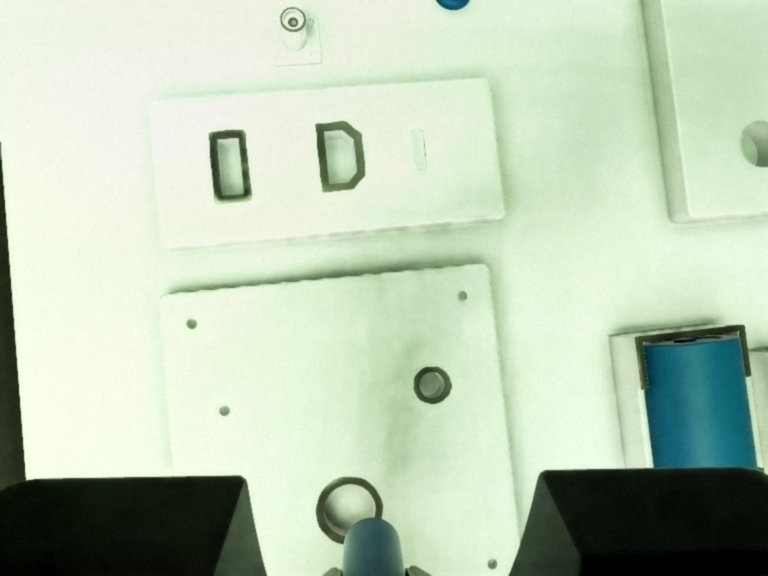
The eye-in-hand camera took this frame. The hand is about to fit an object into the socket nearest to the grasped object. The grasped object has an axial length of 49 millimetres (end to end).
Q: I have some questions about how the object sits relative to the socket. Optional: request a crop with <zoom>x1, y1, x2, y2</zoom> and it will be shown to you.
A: <zoom>290, 406, 460, 576</zoom>
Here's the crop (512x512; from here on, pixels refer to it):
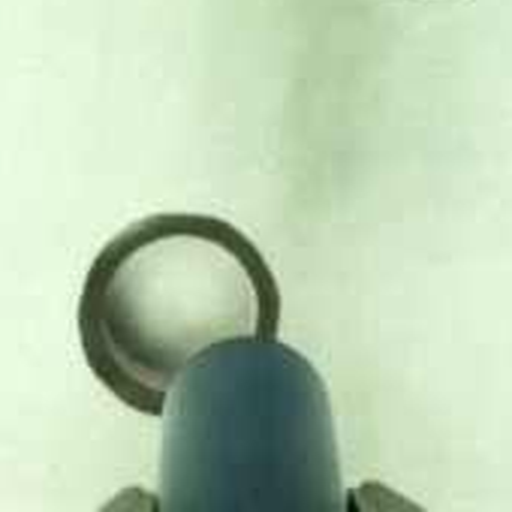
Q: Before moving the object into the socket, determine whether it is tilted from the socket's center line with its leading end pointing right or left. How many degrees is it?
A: Right, 4°
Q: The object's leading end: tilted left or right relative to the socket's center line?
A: Right
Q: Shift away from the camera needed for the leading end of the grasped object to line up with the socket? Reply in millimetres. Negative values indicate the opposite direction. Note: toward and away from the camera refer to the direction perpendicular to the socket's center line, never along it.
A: -2.5
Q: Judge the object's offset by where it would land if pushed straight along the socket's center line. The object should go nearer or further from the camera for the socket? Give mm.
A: Nearer, 2.5 mm.
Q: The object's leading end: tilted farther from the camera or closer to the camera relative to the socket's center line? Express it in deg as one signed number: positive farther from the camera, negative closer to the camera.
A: 0
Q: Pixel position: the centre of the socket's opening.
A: (180, 315)
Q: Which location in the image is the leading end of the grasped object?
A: (247, 420)
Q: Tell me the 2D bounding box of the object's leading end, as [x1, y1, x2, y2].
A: [161, 333, 332, 507]
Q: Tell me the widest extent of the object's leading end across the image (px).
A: 174 px
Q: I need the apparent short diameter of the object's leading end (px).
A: 169 px
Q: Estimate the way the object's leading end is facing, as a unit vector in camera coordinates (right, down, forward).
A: [-0.03, 0.04, 1.00]
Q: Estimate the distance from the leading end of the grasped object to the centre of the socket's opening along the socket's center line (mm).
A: 29.0 mm
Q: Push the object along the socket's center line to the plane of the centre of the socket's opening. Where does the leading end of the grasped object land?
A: (224, 328)
